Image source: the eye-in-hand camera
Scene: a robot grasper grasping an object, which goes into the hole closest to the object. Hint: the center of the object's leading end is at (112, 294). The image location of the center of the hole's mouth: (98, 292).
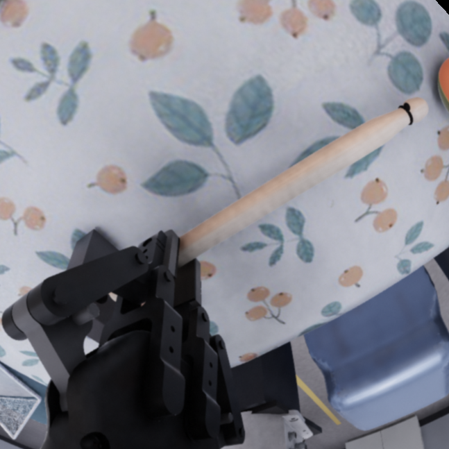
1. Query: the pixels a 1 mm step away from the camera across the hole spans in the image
0.9

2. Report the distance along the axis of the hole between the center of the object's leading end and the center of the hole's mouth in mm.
13 mm

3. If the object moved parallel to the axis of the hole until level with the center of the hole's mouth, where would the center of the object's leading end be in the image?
(99, 301)

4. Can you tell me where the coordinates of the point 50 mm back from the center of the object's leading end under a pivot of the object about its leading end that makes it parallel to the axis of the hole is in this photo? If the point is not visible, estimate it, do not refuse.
(175, 262)

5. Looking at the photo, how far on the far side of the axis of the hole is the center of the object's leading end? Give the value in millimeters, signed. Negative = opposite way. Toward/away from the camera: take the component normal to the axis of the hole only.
-4

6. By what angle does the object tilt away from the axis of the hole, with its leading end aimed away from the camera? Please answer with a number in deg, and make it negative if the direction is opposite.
-6

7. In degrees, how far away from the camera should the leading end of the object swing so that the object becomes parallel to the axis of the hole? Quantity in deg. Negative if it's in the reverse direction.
6
